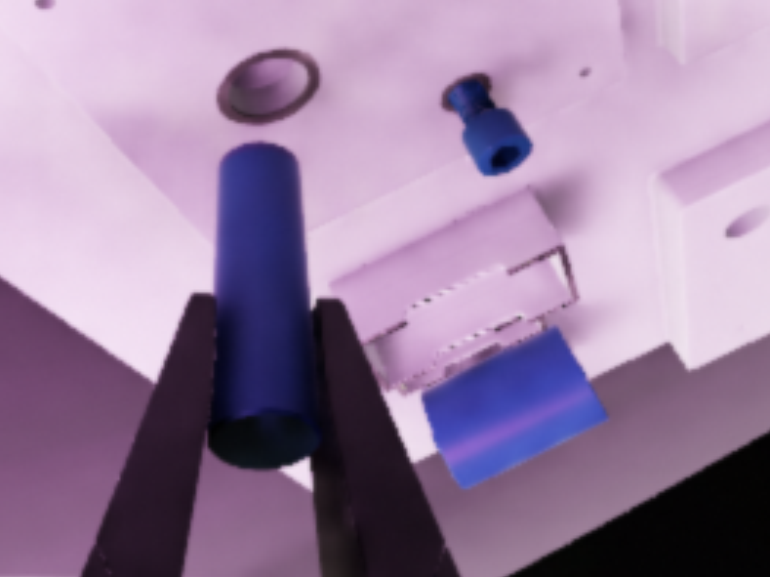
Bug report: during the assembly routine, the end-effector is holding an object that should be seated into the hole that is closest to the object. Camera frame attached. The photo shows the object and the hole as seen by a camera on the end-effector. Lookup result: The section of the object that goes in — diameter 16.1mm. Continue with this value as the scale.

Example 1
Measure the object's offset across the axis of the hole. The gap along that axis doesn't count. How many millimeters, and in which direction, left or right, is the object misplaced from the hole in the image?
6.9 mm, left
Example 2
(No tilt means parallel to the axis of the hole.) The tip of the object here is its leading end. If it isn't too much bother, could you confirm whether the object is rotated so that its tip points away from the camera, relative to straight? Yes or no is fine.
Yes
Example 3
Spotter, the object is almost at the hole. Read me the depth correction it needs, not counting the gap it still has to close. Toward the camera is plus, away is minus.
+5.2 mm
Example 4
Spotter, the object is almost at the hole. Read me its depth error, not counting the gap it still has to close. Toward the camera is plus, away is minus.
-5.2 mm
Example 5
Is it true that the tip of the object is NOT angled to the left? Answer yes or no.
yes
